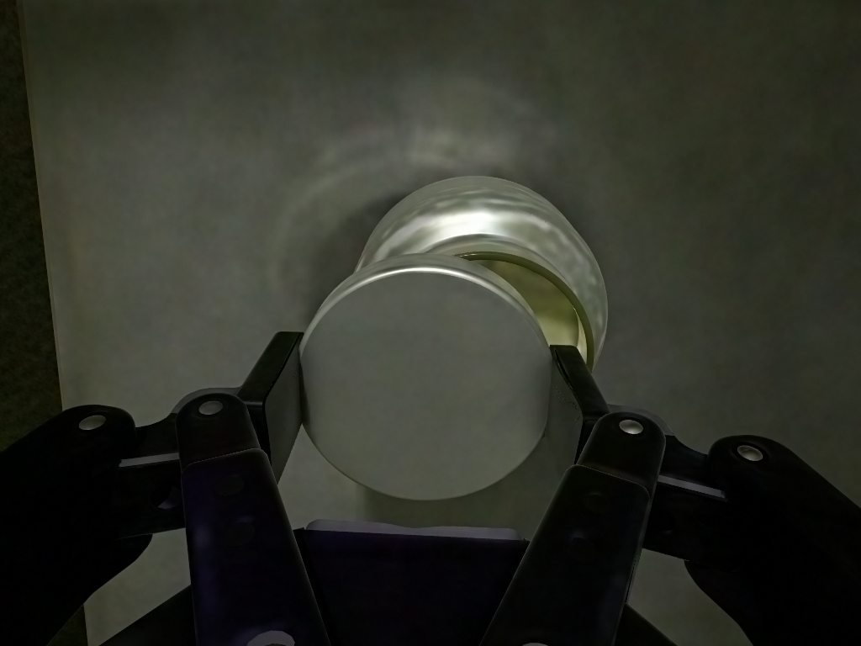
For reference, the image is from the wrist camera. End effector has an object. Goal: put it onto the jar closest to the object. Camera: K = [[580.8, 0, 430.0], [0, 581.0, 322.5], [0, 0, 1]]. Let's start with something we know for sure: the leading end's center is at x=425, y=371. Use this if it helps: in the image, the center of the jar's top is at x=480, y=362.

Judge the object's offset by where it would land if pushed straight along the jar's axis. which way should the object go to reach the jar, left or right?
right
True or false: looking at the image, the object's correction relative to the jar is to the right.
True
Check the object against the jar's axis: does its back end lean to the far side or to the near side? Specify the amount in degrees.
Near side, 1.0 degrees
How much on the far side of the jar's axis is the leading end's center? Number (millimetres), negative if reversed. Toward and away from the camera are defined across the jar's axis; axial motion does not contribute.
1.7
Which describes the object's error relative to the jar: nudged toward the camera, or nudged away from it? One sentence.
It's nudged away from the camera.
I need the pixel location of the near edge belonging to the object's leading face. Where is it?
x=419, y=252
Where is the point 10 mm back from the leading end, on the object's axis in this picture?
x=424, y=388
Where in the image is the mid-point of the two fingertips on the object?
x=425, y=360
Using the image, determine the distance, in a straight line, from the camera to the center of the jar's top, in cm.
15.3 cm
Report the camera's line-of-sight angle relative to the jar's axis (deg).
26.1 degrees
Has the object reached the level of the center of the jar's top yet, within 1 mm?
Yes
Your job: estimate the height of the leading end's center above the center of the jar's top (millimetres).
0.9 mm
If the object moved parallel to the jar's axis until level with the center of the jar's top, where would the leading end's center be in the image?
x=425, y=369
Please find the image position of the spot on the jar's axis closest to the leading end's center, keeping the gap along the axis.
x=481, y=363
